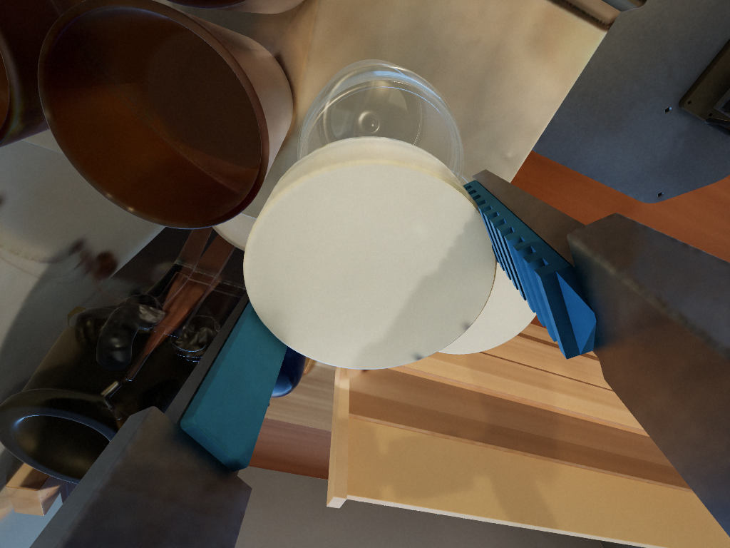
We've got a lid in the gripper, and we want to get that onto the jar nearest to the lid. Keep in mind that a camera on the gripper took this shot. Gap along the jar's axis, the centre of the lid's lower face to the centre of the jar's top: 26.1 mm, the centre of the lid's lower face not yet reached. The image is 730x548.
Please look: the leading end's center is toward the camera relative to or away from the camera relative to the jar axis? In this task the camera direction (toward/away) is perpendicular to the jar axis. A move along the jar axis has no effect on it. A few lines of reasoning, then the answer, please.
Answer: Leading end at (368, 245), jar at (381, 174)
Gap along the axis ≈ 26.1 mm
Pushed straight on, it lands at (366, 210)
Its miss has a component of 34.1 px away from the camera
Scale that way ≈ 2.77 px/mm
Offset = 34.1 / 2.77 = 12.3 mm
=> Away
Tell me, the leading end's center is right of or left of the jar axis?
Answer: Left
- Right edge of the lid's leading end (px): (472, 232)
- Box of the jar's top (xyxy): [298, 79, 463, 246]
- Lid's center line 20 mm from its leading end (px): (371, 286)
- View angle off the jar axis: 18°
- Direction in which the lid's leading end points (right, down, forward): [-0.03, -0.56, 0.83]
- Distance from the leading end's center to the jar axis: 14.0 mm
